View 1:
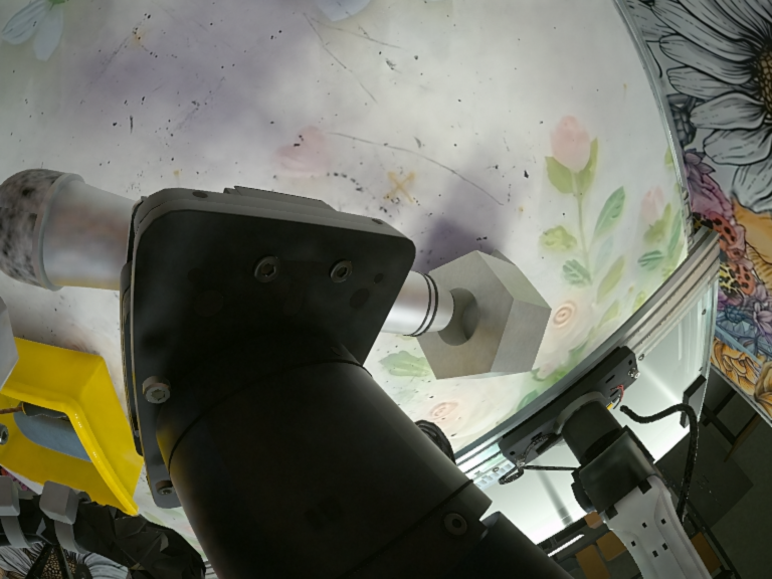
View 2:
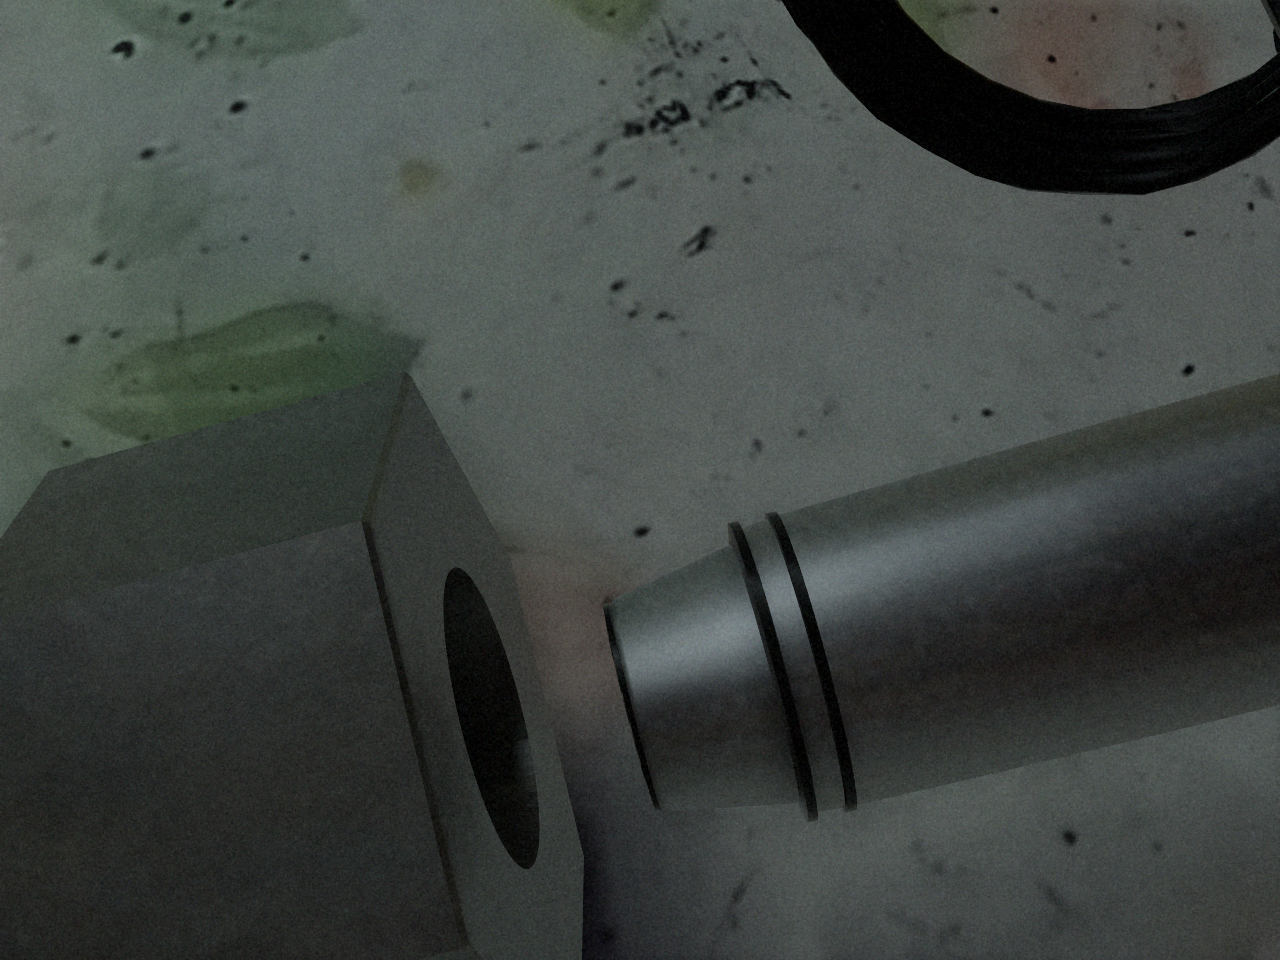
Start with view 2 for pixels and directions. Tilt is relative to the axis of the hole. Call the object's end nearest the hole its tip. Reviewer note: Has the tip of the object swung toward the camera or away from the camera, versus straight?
The tip has swung 6° toward the camera.
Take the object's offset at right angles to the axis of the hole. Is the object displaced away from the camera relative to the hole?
No
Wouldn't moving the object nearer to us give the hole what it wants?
No
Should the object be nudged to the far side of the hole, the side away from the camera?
Yes
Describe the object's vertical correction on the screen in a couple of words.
Move it up
